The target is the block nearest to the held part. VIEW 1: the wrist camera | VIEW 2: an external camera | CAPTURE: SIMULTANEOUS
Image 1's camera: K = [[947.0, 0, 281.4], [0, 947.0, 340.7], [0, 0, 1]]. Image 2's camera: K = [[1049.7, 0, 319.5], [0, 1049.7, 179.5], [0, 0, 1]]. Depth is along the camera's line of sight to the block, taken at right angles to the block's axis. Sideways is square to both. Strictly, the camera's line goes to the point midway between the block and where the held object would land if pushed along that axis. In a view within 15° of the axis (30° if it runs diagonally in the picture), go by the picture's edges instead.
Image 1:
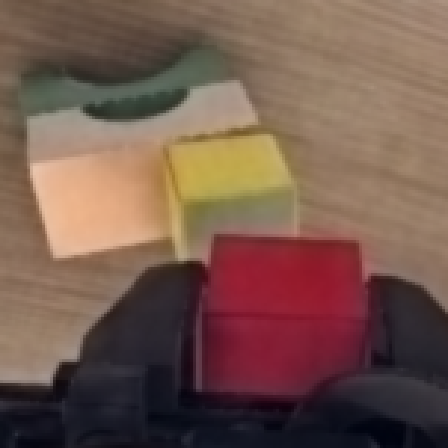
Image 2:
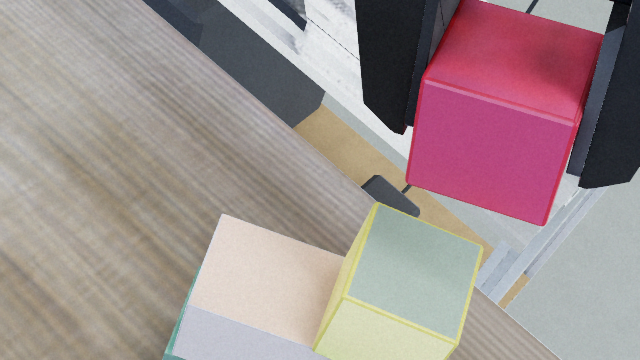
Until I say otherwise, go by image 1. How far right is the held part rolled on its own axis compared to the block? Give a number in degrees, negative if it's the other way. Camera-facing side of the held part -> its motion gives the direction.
5
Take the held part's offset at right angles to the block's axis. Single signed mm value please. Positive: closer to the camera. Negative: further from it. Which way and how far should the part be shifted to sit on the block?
-8
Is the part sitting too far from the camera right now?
No
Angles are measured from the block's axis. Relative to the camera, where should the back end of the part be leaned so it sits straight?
Away from the camera
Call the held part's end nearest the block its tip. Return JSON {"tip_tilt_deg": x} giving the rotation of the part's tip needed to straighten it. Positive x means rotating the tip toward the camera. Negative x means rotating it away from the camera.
{"tip_tilt_deg": 7}
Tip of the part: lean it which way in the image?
Left
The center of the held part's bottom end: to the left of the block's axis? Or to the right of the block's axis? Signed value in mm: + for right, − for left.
5
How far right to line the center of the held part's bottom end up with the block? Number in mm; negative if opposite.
-5
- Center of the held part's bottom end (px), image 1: (282, 294)
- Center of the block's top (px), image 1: (241, 246)
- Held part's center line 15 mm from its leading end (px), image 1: (282, 334)
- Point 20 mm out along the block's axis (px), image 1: (257, 291)
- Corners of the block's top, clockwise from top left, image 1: (176, 201), (298, 185), (300, 286), (187, 303)
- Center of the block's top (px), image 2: (416, 269)
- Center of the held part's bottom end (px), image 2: (490, 161)
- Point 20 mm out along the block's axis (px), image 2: (444, 225)
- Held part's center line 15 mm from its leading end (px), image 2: (503, 110)
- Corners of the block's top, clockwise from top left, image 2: (375, 198), (486, 244), (459, 346), (340, 296)
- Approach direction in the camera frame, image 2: [-0.24, 0.56, 0.79]
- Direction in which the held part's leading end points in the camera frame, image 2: [-0.05, 0.67, 0.74]
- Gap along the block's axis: 35 mm
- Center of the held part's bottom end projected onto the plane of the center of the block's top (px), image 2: (436, 244)
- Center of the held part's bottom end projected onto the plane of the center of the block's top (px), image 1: (251, 212)
